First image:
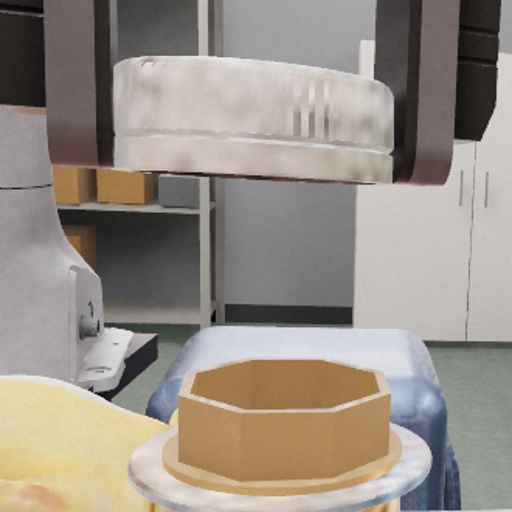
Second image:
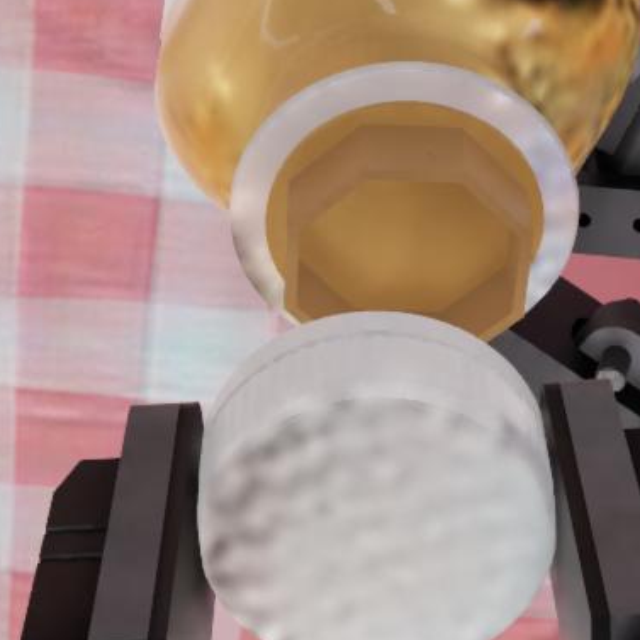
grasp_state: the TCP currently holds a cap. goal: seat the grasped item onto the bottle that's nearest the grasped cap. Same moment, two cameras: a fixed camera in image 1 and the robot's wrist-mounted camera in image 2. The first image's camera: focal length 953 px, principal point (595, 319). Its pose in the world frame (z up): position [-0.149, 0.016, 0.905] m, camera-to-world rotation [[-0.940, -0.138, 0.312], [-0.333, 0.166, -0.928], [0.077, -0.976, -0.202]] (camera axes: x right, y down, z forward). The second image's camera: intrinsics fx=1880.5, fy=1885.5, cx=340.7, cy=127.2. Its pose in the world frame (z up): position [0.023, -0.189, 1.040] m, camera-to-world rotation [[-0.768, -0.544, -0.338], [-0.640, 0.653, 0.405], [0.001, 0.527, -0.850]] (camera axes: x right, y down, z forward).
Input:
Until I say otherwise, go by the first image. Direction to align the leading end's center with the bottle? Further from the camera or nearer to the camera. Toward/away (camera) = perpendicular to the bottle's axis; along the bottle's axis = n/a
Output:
further
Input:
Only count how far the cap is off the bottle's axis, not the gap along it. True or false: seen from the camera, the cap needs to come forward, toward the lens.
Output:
False
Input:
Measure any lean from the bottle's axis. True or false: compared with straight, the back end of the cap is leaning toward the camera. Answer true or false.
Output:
false
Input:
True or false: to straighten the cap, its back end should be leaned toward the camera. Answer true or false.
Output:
true
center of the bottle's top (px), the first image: (287, 381)
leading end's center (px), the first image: (257, 177)
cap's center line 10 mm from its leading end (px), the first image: (258, 102)
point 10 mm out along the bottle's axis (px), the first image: (288, 314)
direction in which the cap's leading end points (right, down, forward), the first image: [-0.05, 0.99, 0.11]
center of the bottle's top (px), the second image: (406, 273)
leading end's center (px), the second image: (374, 457)
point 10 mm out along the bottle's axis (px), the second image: (409, 326)
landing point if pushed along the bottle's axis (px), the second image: (370, 286)
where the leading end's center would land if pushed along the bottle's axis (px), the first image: (256, 386)
